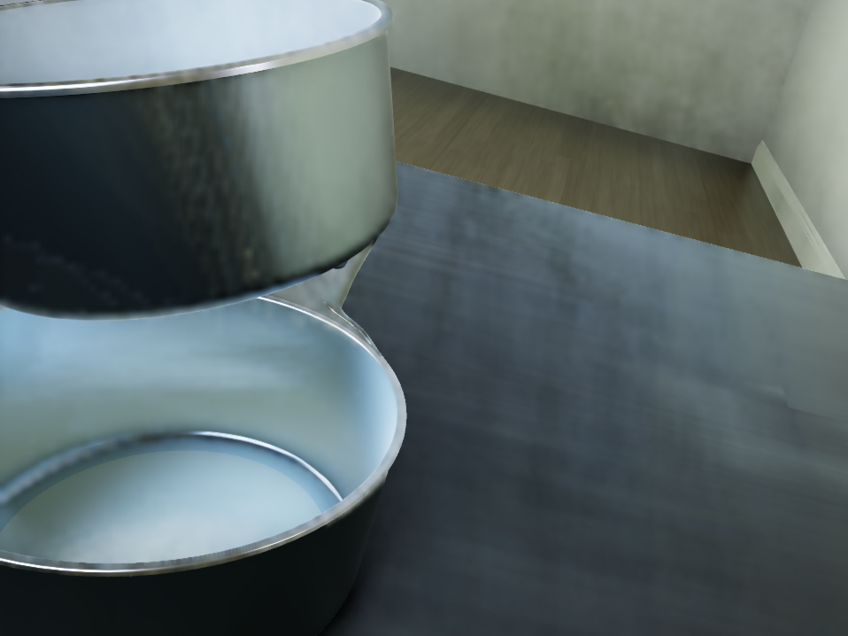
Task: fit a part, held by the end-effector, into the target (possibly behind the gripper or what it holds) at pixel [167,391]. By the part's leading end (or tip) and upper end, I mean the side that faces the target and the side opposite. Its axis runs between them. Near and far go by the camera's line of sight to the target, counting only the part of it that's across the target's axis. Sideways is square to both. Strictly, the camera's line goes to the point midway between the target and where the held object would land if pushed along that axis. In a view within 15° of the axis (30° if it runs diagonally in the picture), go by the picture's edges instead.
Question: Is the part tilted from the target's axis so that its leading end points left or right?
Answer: Right
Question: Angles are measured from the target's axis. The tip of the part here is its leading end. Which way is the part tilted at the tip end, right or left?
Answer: Right
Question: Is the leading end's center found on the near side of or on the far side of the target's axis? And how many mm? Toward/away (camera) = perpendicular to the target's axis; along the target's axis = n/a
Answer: 2.0 mm to the near side
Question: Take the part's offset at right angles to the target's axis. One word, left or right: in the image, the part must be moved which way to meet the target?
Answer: left
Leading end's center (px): (200, 227)
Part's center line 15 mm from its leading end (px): (167, 116)
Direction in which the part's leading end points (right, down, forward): [0.02, 0.83, 0.55]
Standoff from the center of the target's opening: 28.5 mm
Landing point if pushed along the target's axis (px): (199, 398)
